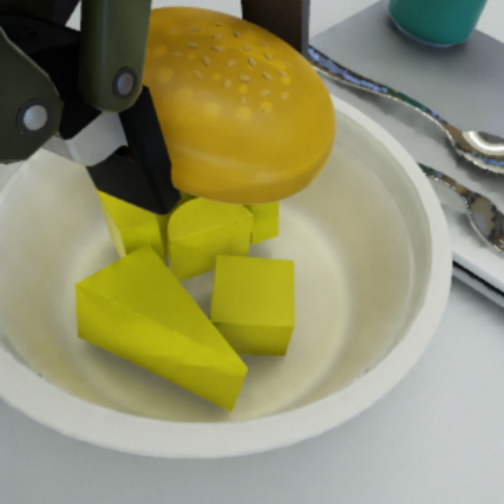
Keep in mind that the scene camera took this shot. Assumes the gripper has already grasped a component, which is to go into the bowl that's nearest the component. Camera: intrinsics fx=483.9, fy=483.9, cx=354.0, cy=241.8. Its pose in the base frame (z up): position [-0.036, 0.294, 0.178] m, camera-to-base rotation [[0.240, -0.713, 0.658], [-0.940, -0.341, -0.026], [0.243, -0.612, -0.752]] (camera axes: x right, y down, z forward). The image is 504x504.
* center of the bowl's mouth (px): [226, 200]
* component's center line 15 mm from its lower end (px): [235, 70]
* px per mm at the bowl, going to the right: 3.2
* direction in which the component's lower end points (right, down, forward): [-0.43, 0.55, 0.72]
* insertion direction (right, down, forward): [-0.24, 0.61, 0.75]
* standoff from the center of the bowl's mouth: 25.6 mm
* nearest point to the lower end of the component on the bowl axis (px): [230, 138]
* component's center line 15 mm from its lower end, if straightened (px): [224, 66]

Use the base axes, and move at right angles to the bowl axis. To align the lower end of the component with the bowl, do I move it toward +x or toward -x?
-x

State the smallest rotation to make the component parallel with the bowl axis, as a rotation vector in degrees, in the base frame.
[-11, -1, 0]

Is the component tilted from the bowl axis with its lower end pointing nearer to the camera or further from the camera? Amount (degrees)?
further, 3°

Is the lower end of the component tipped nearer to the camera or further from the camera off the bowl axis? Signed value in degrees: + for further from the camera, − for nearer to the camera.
3

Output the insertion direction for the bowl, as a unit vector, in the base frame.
[0.00, 0.00, -1.00]

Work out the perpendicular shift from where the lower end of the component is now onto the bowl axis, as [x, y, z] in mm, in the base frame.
[-9.8, -6.7, 0.0]

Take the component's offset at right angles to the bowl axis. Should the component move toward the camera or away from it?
toward

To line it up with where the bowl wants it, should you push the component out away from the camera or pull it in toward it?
Pull in

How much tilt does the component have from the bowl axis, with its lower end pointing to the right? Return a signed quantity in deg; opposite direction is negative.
-11

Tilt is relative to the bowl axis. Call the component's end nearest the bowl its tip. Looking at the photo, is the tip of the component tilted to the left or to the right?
To the left.
